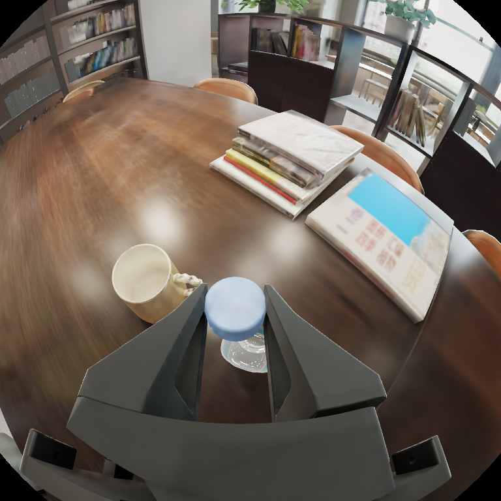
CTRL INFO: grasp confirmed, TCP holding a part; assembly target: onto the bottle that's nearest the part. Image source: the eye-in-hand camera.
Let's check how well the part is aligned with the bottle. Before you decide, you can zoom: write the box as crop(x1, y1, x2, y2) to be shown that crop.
crop(180, 250, 310, 380)
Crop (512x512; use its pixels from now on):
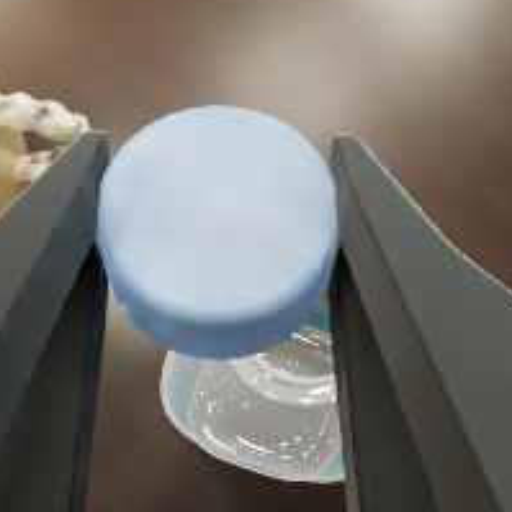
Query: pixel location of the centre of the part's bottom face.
(219, 255)
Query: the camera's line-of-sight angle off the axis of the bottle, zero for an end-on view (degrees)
13
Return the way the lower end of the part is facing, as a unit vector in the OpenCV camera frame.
[-0.05, 0.63, 0.77]
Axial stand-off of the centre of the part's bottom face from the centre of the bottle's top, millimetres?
Can't tell exactly from nearly end-on: roughly 33 to 50 mm. A side view would help.
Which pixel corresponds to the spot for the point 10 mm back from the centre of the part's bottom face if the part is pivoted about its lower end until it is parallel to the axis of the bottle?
(218, 234)
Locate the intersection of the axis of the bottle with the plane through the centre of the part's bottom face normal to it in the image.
(333, 251)
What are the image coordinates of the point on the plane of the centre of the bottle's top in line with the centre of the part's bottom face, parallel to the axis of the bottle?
(222, 310)
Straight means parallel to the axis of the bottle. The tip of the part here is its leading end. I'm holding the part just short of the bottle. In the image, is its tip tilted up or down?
Down
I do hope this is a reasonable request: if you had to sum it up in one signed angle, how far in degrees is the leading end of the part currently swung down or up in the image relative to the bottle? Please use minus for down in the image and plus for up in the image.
-7°
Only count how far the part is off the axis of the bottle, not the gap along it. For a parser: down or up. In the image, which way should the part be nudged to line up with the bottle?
up
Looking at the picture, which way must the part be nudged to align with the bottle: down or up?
Up
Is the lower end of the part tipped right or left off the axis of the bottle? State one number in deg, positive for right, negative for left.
0
